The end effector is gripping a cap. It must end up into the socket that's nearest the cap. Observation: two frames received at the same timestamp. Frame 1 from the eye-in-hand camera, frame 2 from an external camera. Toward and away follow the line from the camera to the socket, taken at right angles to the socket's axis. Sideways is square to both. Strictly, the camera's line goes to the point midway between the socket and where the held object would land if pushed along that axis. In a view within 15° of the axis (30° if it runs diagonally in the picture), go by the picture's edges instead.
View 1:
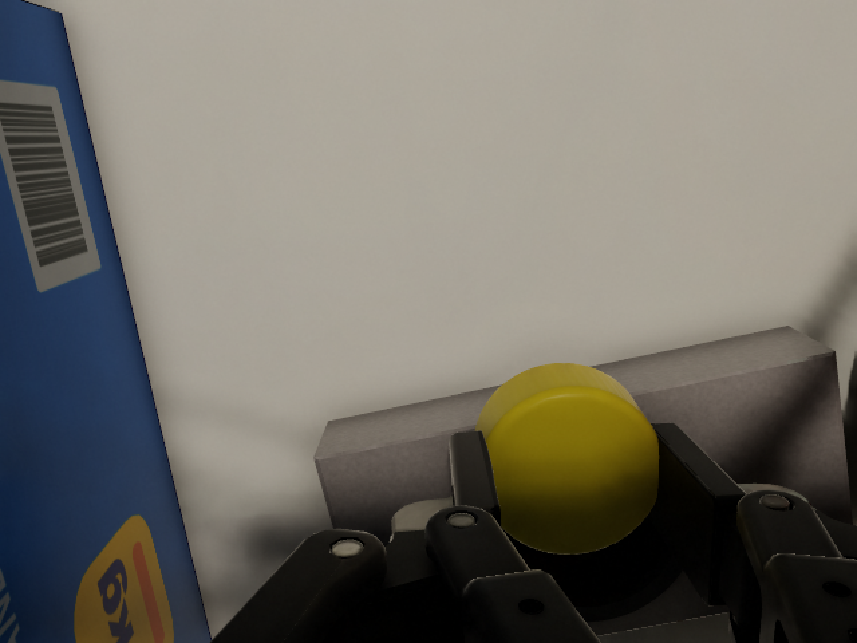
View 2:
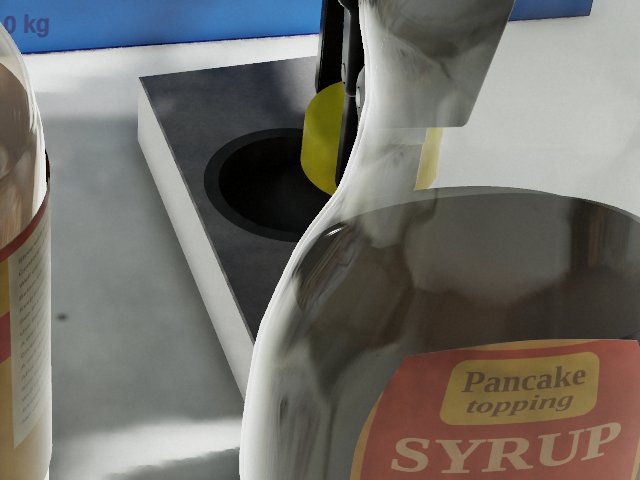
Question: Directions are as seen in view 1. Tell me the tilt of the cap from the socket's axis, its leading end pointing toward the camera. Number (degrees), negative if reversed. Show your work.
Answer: If it were straight, the cap would be seen about 25° from end-on
It's seen about 26° from end-on
Its rear end leans 26 - 25 = 1° away from the camera, so its leading end points toward the camera
Answer: 1
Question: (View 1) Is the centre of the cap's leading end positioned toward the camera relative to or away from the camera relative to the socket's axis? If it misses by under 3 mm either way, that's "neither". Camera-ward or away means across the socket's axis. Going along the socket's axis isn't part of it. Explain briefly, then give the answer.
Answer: View 1: leading end at [558, 443], socket at [588, 527]
View 2: leading end at [369, 162], socket at [295, 182]
Let g be the gap along the axis, d the offset away from view 1's camera, and s the offset to the right in view 1
s ≈ 0.4 mm
In view 1 it looks -19.7 mm out along the axis: 0.52 g + 0.86 d = -19.7
In view 2 it looks 7.9 mm out along the axis: 0.79 g - 0.31 d - 0.53 s = 7.9
Solving: g = 1.0 mm, d = -23.5 mm
Answer: Toward
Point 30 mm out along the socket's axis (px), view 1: [617, 602]
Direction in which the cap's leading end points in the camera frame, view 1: [0.02, -0.27, 0.96]
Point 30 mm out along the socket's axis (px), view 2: [303, 96]
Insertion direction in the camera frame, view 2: [-0.08, 0.76, 0.64]
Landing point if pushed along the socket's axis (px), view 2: [369, 164]
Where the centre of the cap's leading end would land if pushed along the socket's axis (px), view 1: [558, 441]
